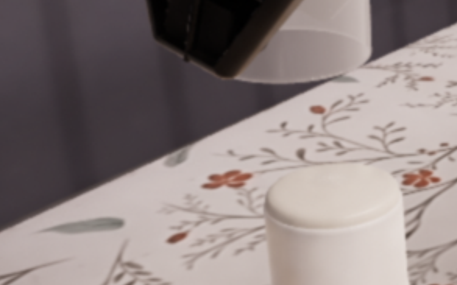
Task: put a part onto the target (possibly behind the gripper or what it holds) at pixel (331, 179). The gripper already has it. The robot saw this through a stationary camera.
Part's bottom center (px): [288, 54]
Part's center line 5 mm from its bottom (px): [287, 23]
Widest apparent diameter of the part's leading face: 168 px
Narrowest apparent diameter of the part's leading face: 55 px
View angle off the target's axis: 66°
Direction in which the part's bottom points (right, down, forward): [-0.01, 0.94, 0.35]
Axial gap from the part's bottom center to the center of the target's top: 23.8 mm
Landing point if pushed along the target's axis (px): [301, 192]
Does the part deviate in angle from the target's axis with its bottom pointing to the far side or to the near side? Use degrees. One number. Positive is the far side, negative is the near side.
2
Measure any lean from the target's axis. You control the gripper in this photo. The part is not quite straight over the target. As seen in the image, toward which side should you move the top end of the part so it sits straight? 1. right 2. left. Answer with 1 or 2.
2
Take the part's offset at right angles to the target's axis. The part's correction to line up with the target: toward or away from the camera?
Away
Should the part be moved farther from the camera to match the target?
Yes
